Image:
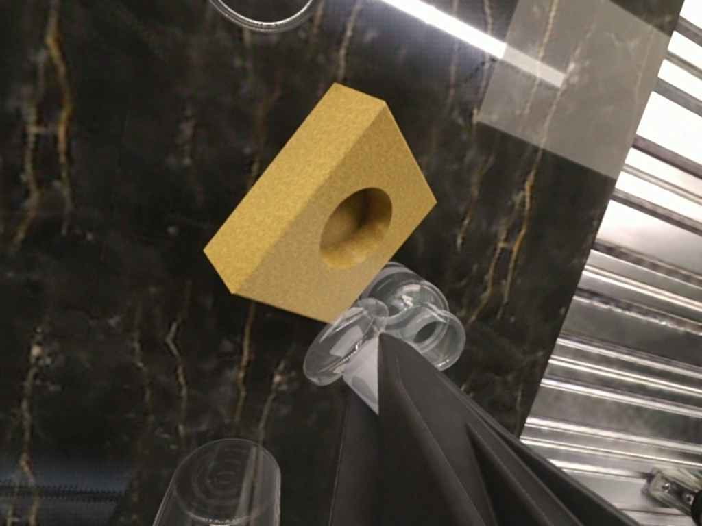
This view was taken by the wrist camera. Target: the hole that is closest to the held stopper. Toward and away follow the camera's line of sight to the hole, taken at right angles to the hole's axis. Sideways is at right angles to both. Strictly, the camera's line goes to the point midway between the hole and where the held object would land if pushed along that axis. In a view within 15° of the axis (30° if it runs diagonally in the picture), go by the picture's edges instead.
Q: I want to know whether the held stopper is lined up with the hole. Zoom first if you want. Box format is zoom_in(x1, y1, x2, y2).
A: zoom_in(110, 100, 460, 450)
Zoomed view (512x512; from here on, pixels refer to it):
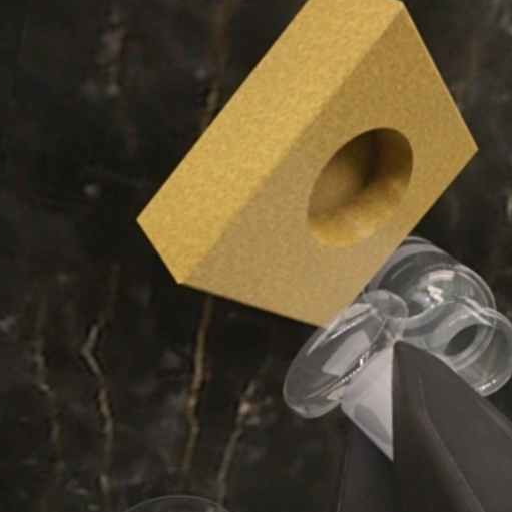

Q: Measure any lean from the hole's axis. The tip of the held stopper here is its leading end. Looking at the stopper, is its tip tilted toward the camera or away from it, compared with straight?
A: toward

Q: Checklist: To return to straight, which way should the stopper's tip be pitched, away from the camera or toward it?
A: The tip should be pitched 6° away from the camera.

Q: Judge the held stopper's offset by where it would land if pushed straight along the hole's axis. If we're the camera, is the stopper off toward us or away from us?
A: toward us

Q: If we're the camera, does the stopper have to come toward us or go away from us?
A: away from us
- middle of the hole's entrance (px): (363, 191)
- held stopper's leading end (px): (340, 345)
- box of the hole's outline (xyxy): [306, 127, 413, 247]
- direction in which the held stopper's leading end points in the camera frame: [-0.67, -0.56, 0.48]
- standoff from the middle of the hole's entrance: 30 mm
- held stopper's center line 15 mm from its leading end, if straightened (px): (379, 389)
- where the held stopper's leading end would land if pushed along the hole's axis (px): (279, 275)
